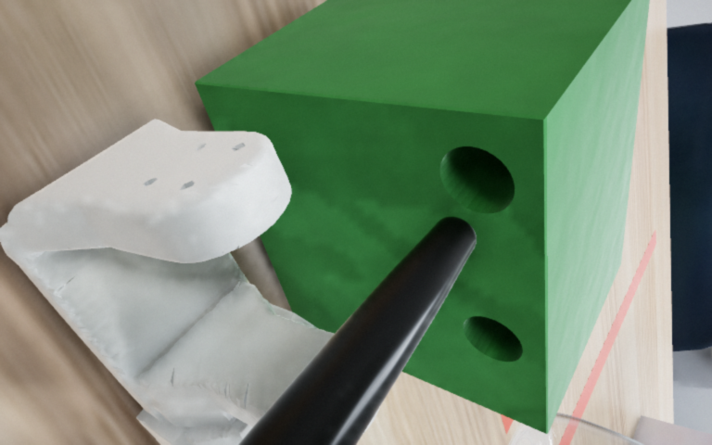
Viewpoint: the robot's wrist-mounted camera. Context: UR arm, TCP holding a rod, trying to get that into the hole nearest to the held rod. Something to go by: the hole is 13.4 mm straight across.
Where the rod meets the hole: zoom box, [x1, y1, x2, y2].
[310, 20, 600, 310]
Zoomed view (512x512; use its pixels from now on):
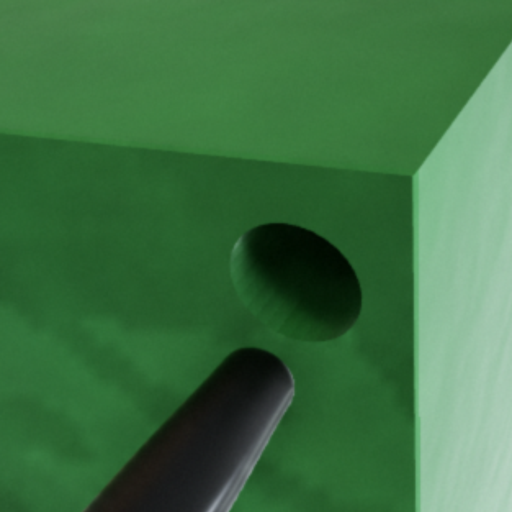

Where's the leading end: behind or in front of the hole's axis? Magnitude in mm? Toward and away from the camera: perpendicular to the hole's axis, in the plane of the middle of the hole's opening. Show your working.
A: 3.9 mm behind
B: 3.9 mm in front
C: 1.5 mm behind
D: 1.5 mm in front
Leading end at [267, 367], hole at [293, 284]
Gap along the axis ≈ 6.8 mm
Pushed straight in, it lands at [298, 324]
Its miss has a component of 29.7 px away from the viewer
Scale that way ≈ 7.58 px/mm
Offset = 29.7 / 7.58 = 3.9 mm
Answer: A

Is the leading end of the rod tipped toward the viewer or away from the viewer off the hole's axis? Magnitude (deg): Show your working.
Leading end at [267, 367]
10 mm back along its center line: [215, 437]
If it were straight, that would be at [216, 437]
The difference has a component of 0.7 px away from the viewer
At about 6.82 px/mm, that's 0.7 / 6.82 = 0.1 mm
Its back end leans asin(0.1 / 10) = 1° that way, so its leading end points toward the viewer
Answer: toward, 1°
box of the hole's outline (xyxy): [230, 223, 361, 341]
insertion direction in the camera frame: [0.56, -0.60, 0.57]
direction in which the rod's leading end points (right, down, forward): [0.56, -0.60, 0.56]
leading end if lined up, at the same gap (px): [261, 326]
